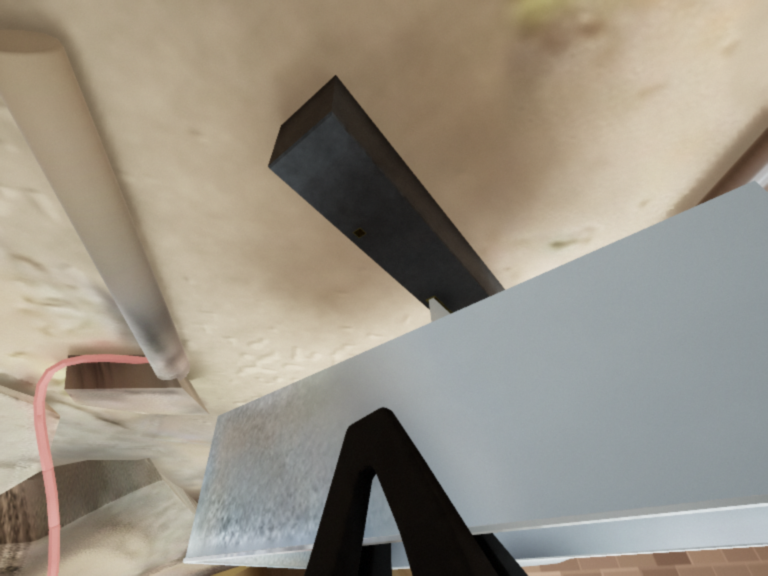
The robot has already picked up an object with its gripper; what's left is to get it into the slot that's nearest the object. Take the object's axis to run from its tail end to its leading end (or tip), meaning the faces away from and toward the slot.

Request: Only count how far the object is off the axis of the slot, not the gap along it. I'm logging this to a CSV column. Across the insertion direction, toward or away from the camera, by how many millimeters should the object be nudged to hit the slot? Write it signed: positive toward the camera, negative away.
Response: -4.4
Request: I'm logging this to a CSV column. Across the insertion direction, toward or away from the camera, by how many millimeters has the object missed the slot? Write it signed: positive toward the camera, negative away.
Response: 4.4
